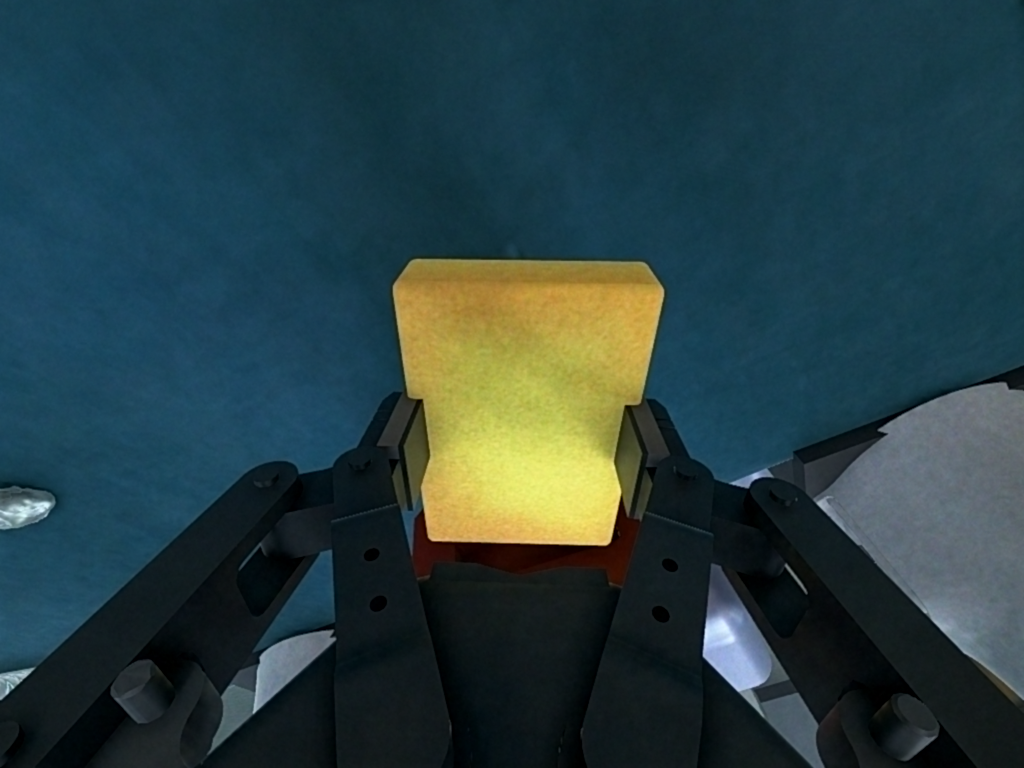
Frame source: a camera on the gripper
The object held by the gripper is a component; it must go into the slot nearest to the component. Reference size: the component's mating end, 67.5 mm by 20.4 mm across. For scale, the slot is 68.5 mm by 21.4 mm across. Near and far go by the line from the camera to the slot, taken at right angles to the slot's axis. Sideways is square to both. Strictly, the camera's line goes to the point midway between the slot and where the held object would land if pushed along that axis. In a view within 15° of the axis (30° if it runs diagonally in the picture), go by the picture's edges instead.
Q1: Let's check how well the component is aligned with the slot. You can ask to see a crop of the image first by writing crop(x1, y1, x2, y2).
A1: crop(200, 178, 790, 768)
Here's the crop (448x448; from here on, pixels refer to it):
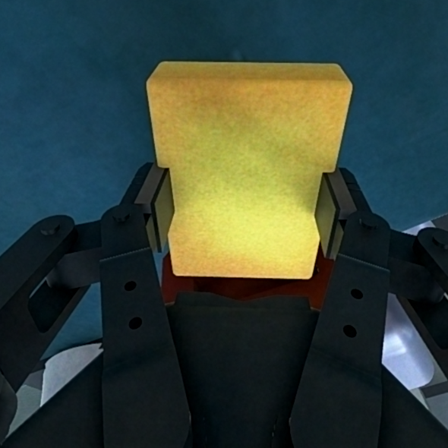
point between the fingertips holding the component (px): (245, 174)
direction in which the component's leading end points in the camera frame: [0.01, 0.83, 0.56]

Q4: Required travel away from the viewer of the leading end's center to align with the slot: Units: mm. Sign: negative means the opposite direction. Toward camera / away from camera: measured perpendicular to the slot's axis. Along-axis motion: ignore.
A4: 0.8

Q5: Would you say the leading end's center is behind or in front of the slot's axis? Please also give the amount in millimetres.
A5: in front, 0.8 mm
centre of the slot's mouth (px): (252, 275)

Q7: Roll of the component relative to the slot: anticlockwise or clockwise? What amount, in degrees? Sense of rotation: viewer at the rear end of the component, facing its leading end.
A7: clockwise, 10°

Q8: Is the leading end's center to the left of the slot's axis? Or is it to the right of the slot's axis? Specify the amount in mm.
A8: left, 1.0 mm
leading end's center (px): (242, 261)
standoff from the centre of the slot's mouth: 16.0 mm

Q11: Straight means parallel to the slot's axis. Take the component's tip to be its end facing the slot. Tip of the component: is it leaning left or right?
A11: Left.

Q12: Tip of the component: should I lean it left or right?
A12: Right.
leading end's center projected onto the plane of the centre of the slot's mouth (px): (251, 277)
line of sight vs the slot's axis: 34°
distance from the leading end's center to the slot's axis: 1.2 mm
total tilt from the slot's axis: 19°
